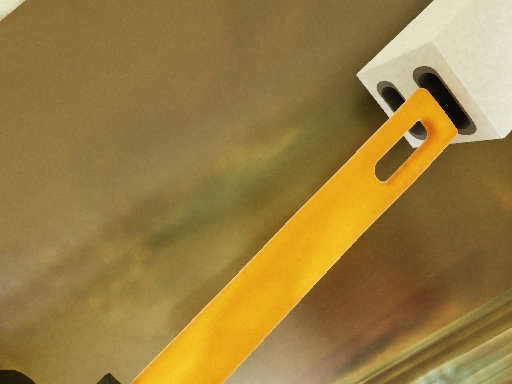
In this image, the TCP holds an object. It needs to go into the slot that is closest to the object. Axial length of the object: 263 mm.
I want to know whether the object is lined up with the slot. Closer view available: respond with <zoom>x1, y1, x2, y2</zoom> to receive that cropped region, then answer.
<zoom>280, 0, 510, 230</zoom>
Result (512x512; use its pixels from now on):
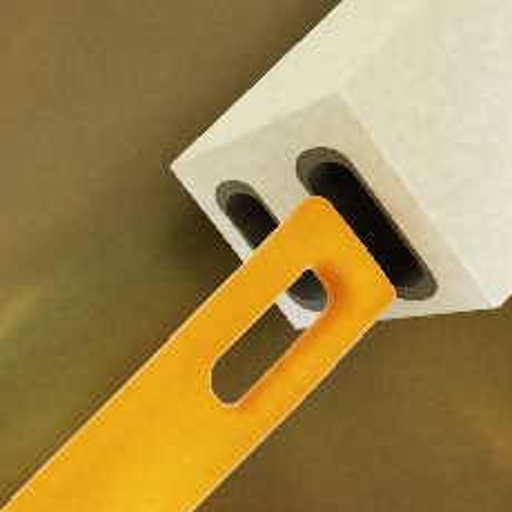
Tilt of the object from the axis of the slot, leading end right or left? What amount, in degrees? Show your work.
Leading end at (355, 243)
50 mm back along its center line: (136, 476)
If it were straight, that would be at (131, 473)
The difference has a component of 5.7 px right
At about 7.15 px/mm, that's 5.7 / 7.15 = 0.8 mm
Its back end leans asin(0.8 / 50) = 1° that way, so its leading end points left
Final answer: left, 1°
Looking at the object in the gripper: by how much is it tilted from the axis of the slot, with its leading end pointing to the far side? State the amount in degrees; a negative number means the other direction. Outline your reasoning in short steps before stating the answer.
If it were straight, the object would be seen about 58° from end-on
It's seen about 57° from end-on
Its back end leans 58 - 57 = 1° to the near side, so its leading end points to the far side
Final answer: 1
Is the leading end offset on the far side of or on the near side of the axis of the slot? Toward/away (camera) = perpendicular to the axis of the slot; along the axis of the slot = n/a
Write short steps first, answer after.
Leading end at (355, 243), slot at (365, 226)
Gap along the axis ≈ 5.3 mm
Pushed straight in, it lands at (378, 221)
Its miss has a component of 12.7 px to the near side
Scale that way ≈ 3.91 px/mm
Offset = 12.7 / 3.91 = 3.2 mm
Final answer: near side
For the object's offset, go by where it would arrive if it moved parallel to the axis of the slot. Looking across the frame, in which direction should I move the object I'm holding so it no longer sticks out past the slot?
To the left.
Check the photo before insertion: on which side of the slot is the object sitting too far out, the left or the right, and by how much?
The right, 0.8 mm
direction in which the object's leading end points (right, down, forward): [0.70, -0.69, 0.19]
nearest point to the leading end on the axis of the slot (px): (343, 248)
